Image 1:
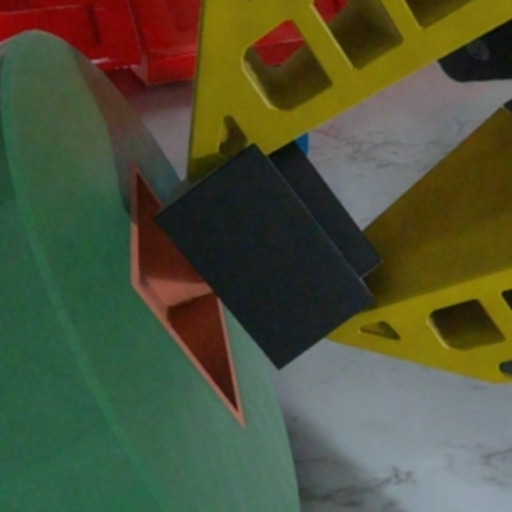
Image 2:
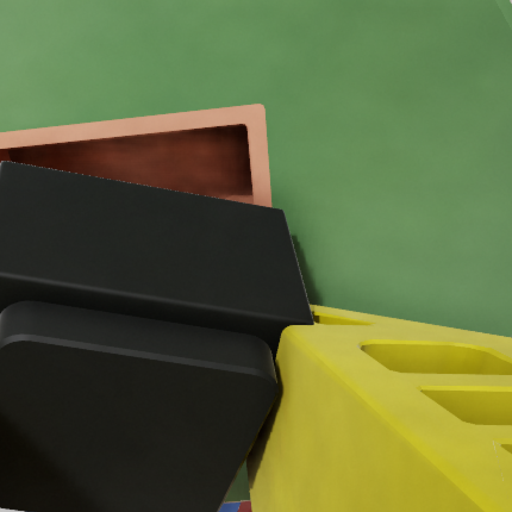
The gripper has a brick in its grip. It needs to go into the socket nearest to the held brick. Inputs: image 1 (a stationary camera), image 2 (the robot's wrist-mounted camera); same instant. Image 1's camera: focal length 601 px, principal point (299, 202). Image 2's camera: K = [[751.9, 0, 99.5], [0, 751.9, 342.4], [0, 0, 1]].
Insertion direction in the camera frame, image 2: [0.22, -0.63, 0.75]
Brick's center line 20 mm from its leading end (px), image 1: (310, 201)
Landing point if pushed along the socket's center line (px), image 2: (129, 261)
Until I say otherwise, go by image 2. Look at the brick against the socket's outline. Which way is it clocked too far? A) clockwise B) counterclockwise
A
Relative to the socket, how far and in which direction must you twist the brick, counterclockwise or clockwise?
Twist it 23° counterclockwise.
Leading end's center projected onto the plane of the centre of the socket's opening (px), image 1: (184, 285)
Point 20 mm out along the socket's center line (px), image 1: (286, 240)
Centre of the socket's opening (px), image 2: (125, 260)
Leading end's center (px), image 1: (221, 268)
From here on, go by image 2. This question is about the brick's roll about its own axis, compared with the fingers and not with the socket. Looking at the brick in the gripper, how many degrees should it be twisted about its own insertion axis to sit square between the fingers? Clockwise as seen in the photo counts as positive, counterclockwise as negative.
-11°
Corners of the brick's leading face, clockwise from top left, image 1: (175, 185), (270, 302), (279, 372), (152, 218)
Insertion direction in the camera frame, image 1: [-0.90, 0.43, 0.01]
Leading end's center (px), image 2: (117, 294)
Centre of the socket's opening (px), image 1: (185, 287)
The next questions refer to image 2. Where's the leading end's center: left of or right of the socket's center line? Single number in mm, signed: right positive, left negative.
0.4
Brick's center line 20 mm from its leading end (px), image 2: (115, 418)
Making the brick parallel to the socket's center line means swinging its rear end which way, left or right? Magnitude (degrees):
Left, 11°
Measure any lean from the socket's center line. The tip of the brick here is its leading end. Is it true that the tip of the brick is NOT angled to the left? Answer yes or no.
no
